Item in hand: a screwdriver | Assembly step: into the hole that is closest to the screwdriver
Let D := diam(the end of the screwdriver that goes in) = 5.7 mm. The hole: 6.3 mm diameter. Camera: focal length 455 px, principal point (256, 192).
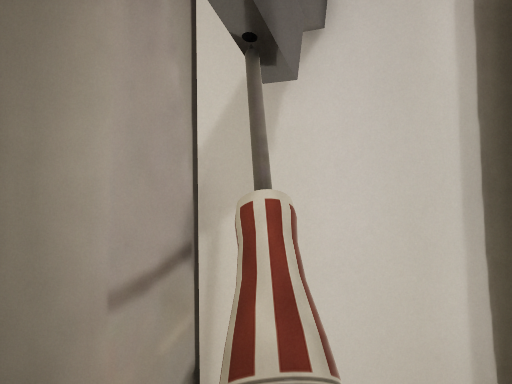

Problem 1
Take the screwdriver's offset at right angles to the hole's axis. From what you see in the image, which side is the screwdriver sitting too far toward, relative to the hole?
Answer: The right
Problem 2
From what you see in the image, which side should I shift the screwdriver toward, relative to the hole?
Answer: The left
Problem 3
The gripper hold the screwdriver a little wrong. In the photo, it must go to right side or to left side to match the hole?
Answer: Left side
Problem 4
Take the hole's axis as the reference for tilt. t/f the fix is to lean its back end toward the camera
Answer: false
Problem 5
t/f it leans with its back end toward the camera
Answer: true
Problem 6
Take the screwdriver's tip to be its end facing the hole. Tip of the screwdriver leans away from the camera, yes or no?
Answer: Yes
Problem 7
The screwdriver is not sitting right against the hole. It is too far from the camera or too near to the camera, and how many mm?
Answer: Too far from the camera, by 3.1 mm.
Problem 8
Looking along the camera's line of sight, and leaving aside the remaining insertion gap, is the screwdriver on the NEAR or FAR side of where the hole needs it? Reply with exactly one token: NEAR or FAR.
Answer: FAR
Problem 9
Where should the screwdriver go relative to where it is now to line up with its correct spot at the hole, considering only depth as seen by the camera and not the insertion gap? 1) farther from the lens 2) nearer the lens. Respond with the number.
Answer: 2
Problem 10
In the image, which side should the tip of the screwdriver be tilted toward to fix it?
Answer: Right
